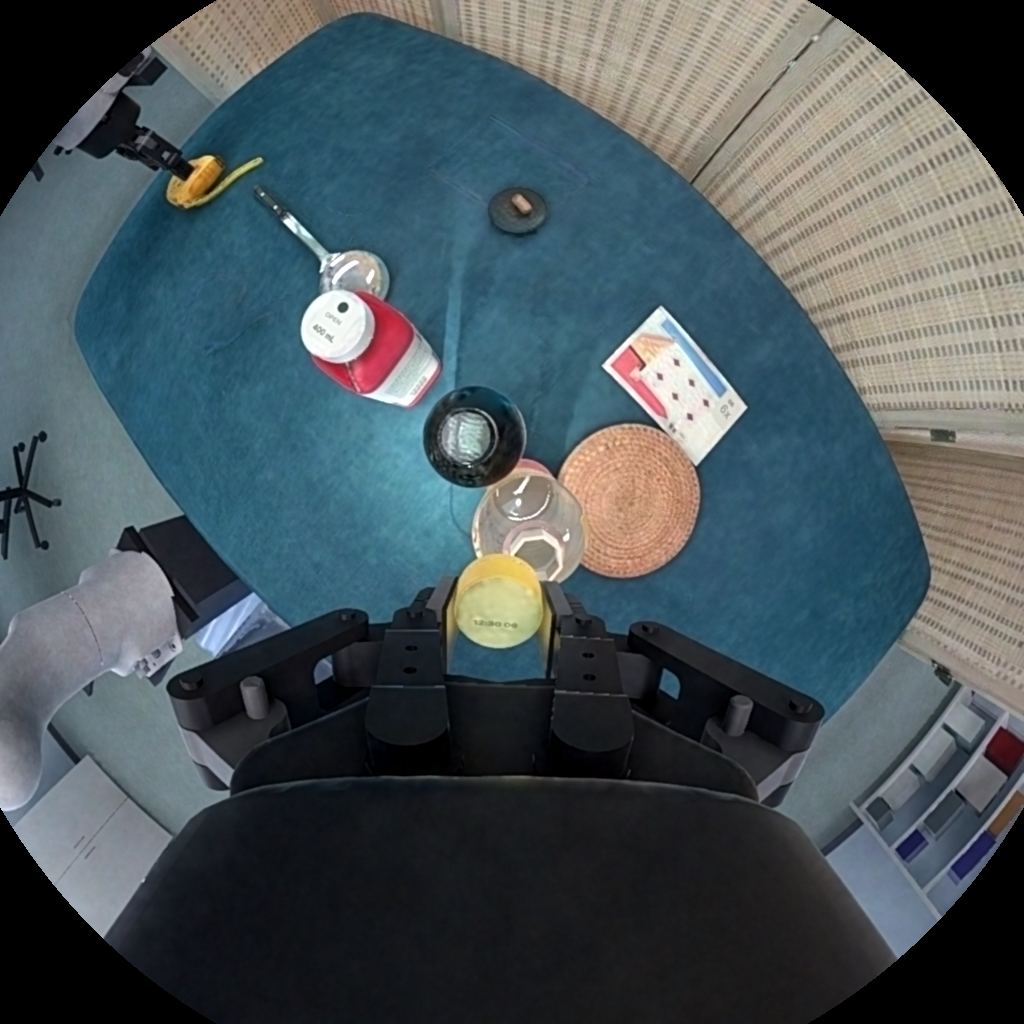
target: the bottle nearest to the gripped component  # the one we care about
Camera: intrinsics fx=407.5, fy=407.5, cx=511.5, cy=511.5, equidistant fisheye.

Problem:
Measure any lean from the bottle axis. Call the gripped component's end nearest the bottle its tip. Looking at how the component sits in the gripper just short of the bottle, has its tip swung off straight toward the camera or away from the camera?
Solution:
Its tip has swung 10° toward the camera.
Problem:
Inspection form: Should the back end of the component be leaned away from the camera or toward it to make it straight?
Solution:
The back end should be leaned 10° toward the camera.
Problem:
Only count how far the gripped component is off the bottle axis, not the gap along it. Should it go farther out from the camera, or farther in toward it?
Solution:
Farther out from the camera, 2.3 mm.
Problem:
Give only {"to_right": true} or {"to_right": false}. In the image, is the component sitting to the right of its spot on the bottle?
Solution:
{"to_right": false}
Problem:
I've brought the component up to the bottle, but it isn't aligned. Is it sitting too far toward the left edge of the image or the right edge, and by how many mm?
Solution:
The left edge, 16.2 mm
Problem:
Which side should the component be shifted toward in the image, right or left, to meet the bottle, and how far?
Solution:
Right, 16.2 mm
